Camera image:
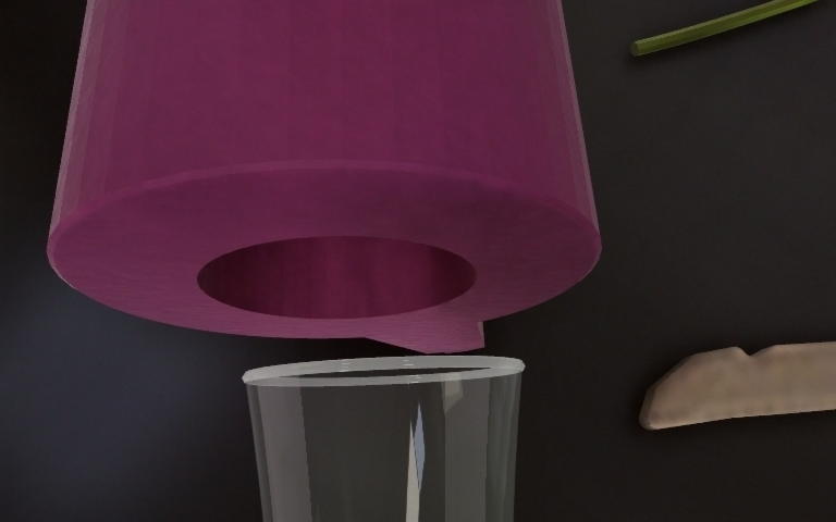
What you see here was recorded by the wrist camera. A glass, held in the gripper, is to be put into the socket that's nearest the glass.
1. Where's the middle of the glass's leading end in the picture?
(385, 369)
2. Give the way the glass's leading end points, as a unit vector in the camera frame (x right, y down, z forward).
[-0.05, -0.97, 0.24]
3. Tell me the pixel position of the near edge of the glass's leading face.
(391, 356)
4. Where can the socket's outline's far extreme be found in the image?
(345, 318)
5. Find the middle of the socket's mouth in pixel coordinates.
(341, 286)
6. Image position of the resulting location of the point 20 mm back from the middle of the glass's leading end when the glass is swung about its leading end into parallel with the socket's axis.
(389, 492)
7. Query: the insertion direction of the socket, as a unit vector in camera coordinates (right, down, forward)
[-0.05, -0.94, 0.33]
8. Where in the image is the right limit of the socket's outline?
(475, 282)
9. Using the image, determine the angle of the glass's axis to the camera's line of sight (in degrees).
86°
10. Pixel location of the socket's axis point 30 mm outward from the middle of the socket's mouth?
(343, 452)
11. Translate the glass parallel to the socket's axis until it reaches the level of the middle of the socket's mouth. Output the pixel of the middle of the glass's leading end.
(382, 277)
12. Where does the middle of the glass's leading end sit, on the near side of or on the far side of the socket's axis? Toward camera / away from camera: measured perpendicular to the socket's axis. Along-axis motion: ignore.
Near side
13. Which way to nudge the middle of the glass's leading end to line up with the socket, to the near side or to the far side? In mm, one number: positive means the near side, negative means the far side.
-4.8
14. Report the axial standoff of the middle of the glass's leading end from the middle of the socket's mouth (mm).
16.7 mm
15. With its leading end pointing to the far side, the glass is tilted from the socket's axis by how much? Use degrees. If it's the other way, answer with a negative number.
-5
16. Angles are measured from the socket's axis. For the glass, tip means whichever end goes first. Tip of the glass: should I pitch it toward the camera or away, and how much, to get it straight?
Away, 5°
